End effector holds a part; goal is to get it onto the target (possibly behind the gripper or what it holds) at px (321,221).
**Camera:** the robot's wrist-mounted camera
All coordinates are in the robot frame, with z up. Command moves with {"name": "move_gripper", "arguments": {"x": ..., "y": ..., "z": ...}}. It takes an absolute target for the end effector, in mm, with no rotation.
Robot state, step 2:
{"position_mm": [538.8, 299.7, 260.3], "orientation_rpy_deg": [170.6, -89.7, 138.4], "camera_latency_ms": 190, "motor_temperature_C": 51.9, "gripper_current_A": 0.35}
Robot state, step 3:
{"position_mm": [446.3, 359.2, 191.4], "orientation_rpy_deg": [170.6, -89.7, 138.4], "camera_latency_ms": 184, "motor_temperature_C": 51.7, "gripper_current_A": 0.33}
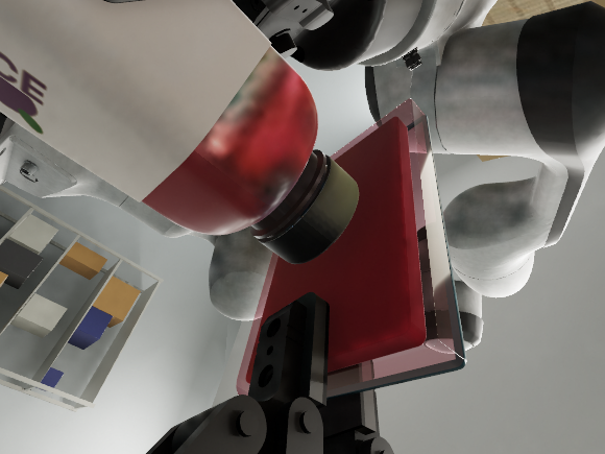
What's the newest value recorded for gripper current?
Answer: 0.33 A
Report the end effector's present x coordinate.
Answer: 446.3 mm
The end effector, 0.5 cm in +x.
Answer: {"name": "move_gripper", "arguments": {"x": 451.3, "y": 359.2, "z": 191.4}}
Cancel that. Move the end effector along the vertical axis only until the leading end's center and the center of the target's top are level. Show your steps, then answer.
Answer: Now at [446.3, 359.2, 191.4]
Move by [0.0, 0.0, -7.0]
x: 446.3 + 0.0 = 446.3
y: 359.2 + 0.0 = 359.2
z: 191.4 - 7.0 = 184.4
Answer: {"name": "move_gripper", "arguments": {"x": 446.3, "y": 359.2, "z": 184.4}}
